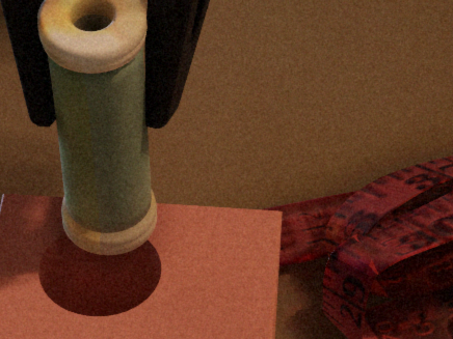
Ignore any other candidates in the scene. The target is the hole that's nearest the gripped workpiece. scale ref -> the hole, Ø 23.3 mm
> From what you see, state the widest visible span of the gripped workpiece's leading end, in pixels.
94

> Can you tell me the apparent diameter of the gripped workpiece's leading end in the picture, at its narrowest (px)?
74

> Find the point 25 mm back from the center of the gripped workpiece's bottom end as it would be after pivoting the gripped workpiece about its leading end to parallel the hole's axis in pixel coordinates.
[105, 127]

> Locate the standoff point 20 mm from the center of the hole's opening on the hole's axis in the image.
[96, 197]

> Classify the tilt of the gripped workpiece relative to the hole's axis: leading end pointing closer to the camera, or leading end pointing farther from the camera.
farther

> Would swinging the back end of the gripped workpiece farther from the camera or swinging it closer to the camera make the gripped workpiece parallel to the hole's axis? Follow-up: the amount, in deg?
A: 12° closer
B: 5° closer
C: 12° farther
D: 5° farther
D

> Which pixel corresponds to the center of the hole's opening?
[99, 269]

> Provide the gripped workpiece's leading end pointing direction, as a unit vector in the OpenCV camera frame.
[0.07, 0.58, 0.81]

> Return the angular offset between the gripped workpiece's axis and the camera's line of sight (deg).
38

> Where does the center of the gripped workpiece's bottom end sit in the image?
[109, 220]

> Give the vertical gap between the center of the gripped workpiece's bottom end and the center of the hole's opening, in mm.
4

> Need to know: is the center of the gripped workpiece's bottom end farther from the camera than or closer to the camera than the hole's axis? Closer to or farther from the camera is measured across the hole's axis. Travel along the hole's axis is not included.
farther

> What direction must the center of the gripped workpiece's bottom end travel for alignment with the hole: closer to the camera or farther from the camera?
closer

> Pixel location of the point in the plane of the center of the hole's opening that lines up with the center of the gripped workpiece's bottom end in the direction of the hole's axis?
[110, 235]

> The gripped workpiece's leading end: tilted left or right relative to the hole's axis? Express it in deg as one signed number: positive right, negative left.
1

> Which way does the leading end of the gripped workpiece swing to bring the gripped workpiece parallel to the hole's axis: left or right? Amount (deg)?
1° left
